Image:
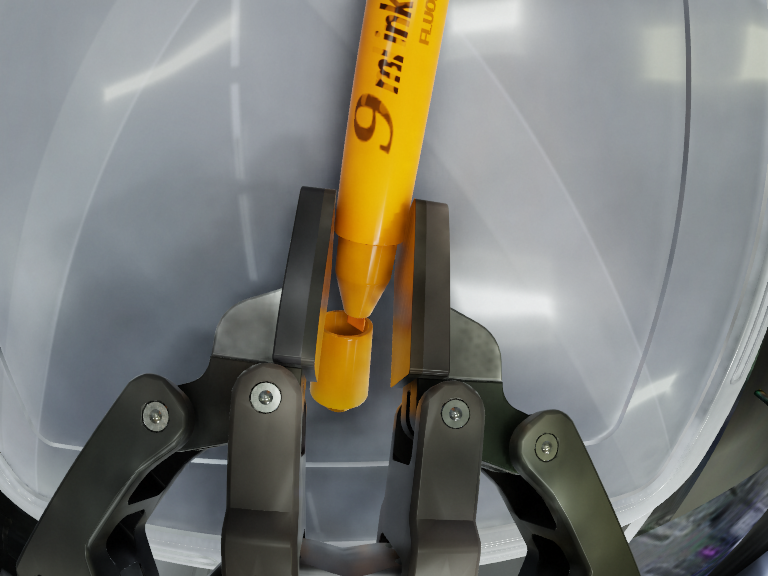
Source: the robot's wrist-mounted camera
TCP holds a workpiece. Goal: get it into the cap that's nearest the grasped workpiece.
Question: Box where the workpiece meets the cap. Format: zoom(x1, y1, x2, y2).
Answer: zoom(270, 210, 450, 390)
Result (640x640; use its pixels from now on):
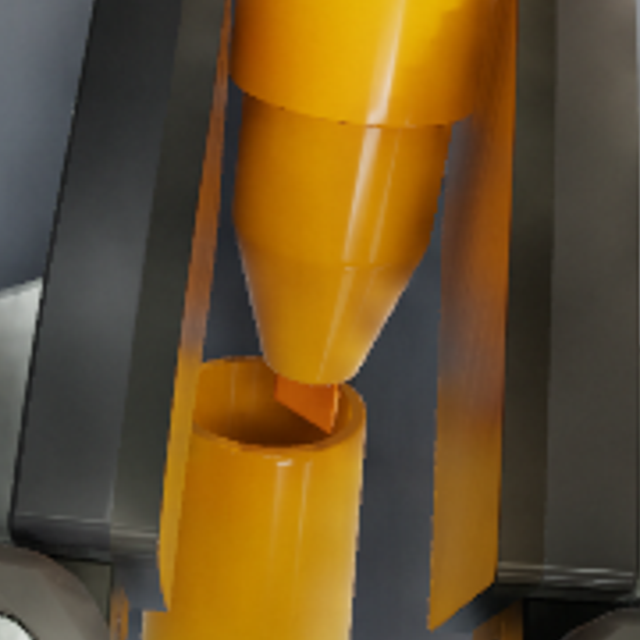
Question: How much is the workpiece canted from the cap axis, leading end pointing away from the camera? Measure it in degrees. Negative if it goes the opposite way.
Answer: 0
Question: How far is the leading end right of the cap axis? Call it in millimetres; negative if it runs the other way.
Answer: 3.5
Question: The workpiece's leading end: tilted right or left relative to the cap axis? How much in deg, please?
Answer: left, 2 degrees
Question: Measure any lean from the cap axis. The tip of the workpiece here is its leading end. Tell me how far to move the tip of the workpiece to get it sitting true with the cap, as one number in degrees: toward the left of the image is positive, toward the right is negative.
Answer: -2°
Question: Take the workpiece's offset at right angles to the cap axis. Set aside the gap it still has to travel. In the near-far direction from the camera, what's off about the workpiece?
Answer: It's too near the camera.
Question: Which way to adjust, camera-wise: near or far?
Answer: Far.
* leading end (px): (309, 423)
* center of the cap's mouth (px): (266, 402)
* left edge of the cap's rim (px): (180, 392)
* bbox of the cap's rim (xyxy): [181, 361, 352, 447]
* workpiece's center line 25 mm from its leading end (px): (357, 103)
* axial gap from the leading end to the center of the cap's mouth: 2.2 mm
